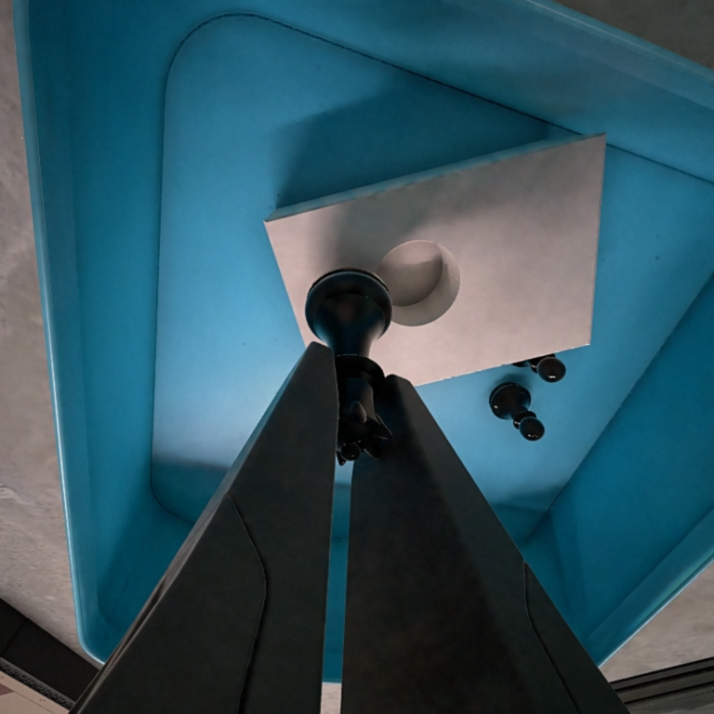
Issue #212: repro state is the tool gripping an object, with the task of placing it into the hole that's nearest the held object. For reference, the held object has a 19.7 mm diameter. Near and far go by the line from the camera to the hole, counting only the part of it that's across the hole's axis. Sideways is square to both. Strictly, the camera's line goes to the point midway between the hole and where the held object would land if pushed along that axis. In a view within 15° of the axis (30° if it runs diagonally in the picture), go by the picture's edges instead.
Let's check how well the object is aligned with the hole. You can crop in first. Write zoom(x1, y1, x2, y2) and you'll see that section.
zoom(170, 150, 530, 510)
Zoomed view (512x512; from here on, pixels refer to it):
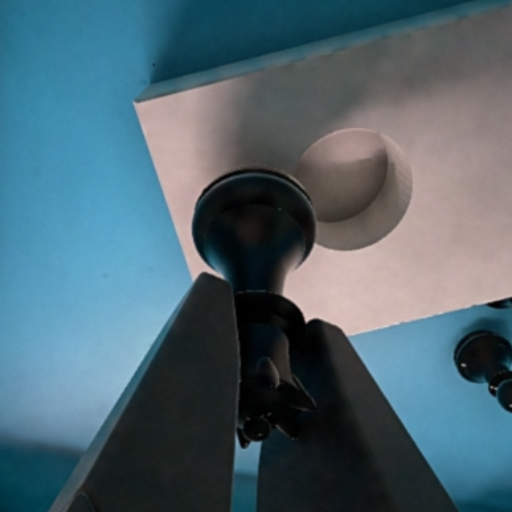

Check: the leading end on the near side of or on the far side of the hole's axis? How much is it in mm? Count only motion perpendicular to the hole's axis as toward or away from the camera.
8.9 mm to the near side

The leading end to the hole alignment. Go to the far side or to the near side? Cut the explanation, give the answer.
far side

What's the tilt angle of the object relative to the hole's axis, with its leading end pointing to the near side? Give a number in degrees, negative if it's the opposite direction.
+14
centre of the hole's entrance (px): (350, 192)
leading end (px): (254, 213)
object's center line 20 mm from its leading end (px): (255, 300)
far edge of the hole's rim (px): (373, 244)
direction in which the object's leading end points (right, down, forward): [-0.02, -0.70, 0.71]
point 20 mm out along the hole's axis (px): (380, 230)

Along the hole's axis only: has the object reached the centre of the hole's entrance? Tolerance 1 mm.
no
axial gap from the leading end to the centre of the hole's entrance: 12.0 mm
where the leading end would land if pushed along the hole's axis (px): (250, 192)
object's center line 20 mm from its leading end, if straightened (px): (263, 263)
